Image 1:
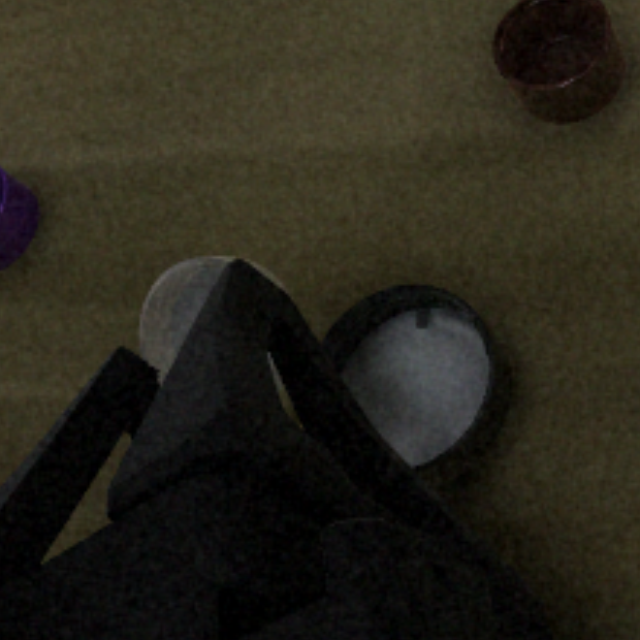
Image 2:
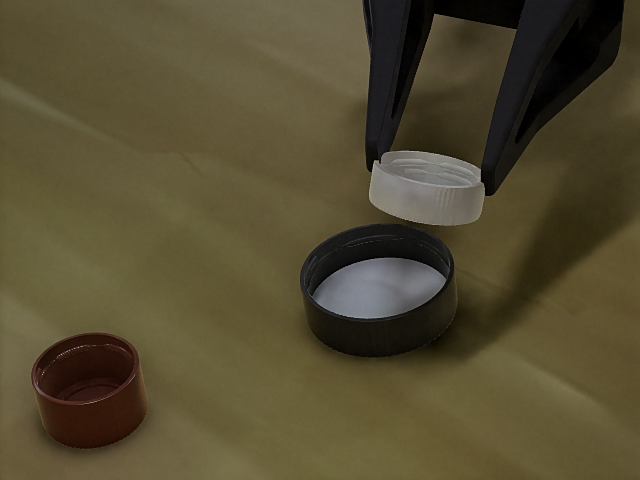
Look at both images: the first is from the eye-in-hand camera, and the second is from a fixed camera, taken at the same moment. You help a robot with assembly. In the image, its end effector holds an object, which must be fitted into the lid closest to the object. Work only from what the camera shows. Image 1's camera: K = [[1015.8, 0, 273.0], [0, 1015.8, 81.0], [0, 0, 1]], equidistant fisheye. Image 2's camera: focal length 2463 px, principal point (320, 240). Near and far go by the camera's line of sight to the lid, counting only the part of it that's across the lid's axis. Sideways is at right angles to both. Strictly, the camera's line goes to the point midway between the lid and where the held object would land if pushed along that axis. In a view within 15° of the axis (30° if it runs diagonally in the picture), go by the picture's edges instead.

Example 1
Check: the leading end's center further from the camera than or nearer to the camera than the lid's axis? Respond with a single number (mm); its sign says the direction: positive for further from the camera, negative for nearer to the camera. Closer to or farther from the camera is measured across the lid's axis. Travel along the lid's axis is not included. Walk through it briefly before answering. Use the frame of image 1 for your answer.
Image 1: leading end at (233, 332), lid at (397, 377)
Image 2: leading end at (424, 207), lid at (376, 270)
Let g be the gap along the axis, d the offset away from image 1's camera, and s the offset downward in image 1
s ≈ 11.8 mm
In image 1 it looks 30.6 mm out along the axis: 0.49 g + 0.87 d - 0.05 s = 30.6
In image 2 it looks 15.0 mm out along the axis: 0.78 g - 0.62 d + 0.11 s = 15.0
Solving: g = 31.8 mm, d = 17.9 mm
Answer: 17.9
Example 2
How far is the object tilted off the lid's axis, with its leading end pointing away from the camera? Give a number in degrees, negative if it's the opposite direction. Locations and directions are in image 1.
16
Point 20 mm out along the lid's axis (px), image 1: (357, 347)
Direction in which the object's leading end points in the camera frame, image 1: [0.46, 0.14, 0.88]
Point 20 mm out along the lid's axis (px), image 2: (369, 214)
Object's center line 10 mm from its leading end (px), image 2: (430, 171)
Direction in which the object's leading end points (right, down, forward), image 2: [-0.15, 0.94, 0.31]
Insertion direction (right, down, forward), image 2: [0.12, 0.78, 0.61]
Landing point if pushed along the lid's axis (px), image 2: (434, 299)
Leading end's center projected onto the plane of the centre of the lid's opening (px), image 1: (308, 381)
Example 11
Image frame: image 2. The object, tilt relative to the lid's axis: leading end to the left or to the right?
Left
